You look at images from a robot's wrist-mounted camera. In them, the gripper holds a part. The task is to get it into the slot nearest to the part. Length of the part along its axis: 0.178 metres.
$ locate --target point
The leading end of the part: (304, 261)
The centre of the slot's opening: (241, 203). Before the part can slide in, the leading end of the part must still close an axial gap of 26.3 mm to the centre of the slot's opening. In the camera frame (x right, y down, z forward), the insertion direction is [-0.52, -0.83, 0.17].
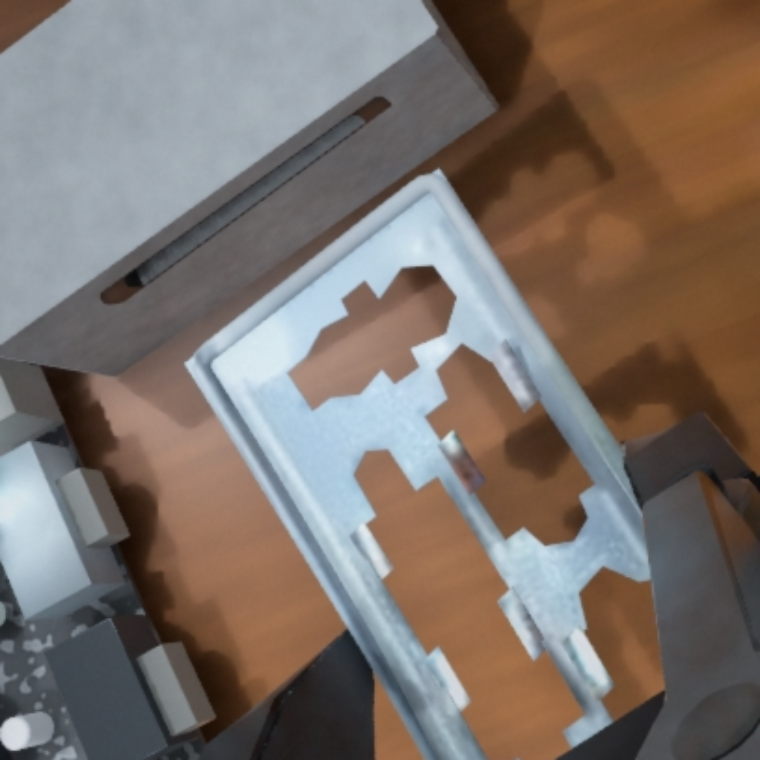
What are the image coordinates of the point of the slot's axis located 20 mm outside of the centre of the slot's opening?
(294, 294)
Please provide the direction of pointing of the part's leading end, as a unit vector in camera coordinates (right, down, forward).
[-0.55, -0.82, 0.17]
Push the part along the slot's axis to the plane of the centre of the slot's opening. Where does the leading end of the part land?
(225, 126)
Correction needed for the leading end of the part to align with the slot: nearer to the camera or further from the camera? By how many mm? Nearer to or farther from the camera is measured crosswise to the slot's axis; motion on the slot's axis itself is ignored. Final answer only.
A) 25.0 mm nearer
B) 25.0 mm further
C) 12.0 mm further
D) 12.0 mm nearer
B
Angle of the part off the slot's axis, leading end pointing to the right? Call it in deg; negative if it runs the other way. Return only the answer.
-1.7
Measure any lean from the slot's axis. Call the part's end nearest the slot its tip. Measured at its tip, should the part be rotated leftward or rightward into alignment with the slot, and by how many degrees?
Rightward, 1.7°
